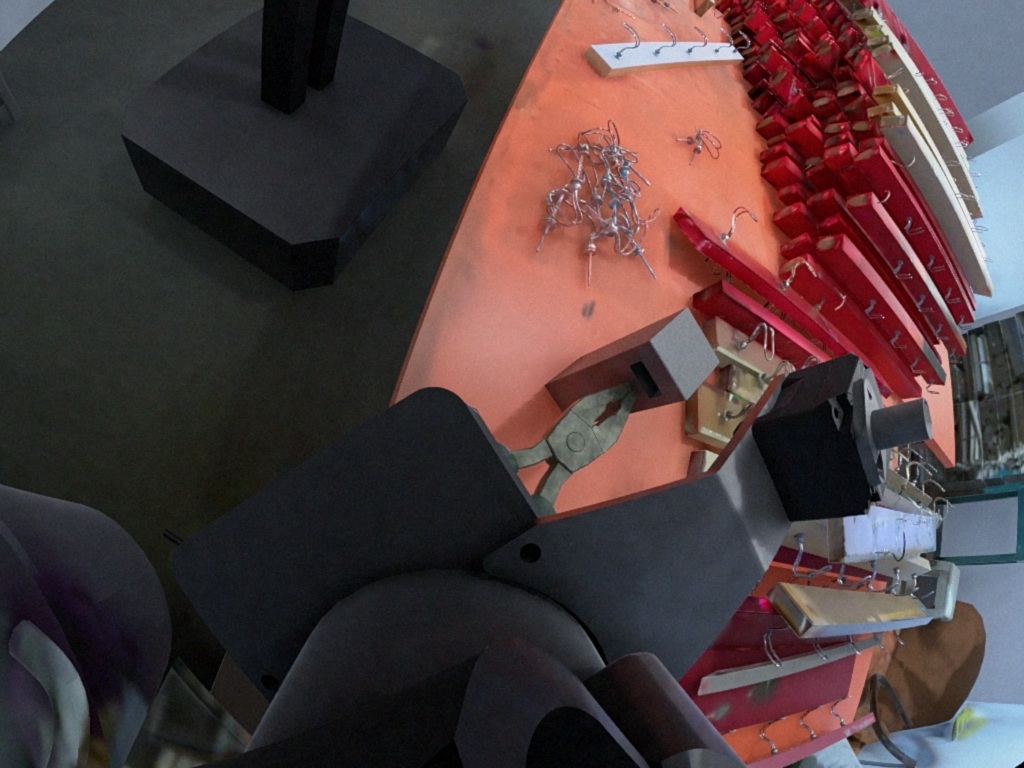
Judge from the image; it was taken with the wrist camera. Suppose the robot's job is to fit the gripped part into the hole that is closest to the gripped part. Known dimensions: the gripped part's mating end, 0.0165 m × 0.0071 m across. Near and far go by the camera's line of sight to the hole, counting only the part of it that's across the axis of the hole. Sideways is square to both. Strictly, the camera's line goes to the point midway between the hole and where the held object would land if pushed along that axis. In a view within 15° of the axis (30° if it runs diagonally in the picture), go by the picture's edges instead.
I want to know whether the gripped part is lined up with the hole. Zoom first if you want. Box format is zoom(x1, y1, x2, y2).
zoom(530, 330, 660, 460)
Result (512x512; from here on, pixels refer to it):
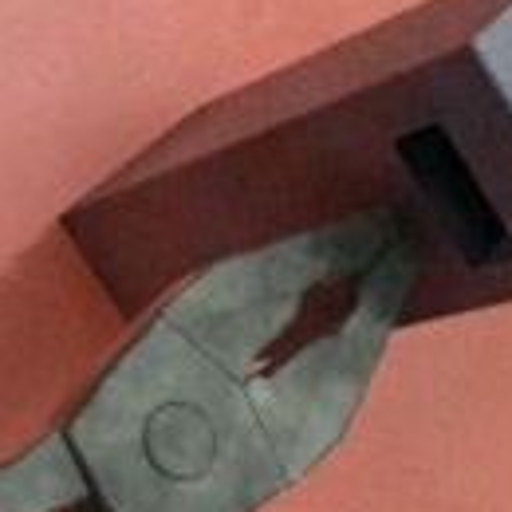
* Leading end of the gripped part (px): (395, 235)
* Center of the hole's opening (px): (456, 198)
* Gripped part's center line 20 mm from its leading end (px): (294, 327)
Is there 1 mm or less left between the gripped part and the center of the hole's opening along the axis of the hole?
Yes
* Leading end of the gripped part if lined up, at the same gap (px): (452, 201)
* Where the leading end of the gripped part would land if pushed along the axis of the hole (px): (399, 232)
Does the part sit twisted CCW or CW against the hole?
It sits twisted 7.6° CCW.
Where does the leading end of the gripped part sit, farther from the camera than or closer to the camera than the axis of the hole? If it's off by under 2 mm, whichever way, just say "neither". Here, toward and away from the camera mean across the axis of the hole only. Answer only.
Farther
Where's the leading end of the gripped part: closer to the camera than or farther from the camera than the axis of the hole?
Farther
